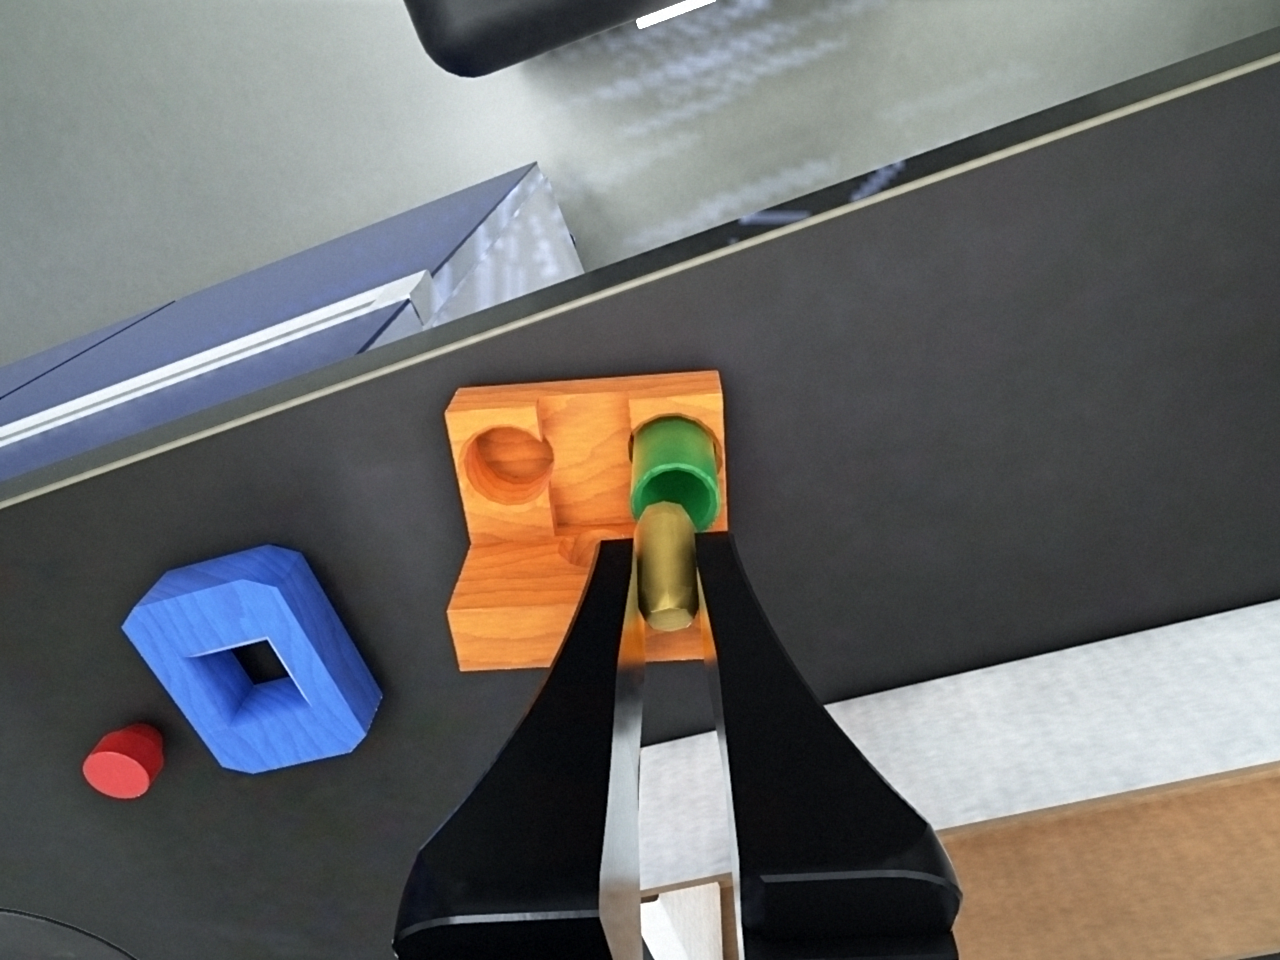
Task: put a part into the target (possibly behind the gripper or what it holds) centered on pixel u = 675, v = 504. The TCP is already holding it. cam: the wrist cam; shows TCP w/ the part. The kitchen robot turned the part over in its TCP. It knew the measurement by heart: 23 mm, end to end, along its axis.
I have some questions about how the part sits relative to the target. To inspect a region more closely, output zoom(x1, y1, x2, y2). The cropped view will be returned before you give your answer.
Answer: zoom(500, 380, 750, 630)
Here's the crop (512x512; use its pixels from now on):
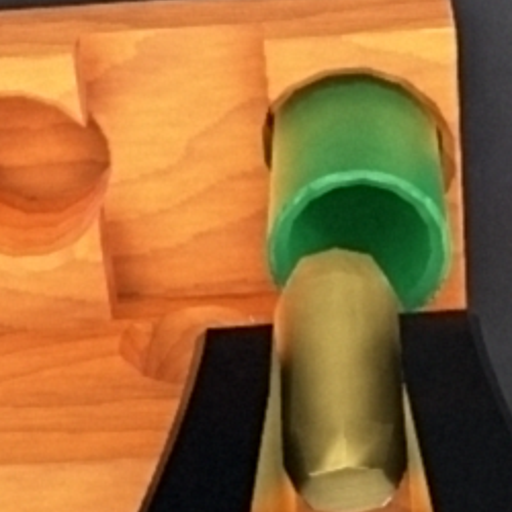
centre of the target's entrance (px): [359, 254]
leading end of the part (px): [336, 274]
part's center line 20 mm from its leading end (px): [345, 461]
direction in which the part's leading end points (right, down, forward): [-0.02, -0.79, 0.61]
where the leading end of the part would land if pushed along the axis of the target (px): [335, 240]
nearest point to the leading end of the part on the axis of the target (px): [360, 288]
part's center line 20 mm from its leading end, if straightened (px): [337, 394]
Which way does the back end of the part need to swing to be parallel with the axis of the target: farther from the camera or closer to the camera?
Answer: closer
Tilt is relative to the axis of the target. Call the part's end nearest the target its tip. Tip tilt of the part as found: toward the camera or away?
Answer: As found, the tip is tilted 24° toward the camera.
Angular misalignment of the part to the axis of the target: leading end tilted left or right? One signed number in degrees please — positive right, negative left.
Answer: -1
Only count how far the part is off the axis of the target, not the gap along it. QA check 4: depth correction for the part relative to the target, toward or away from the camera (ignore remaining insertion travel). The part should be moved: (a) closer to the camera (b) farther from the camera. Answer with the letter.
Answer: b
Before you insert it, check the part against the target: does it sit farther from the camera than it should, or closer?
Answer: Closer
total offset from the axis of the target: 2.7 mm
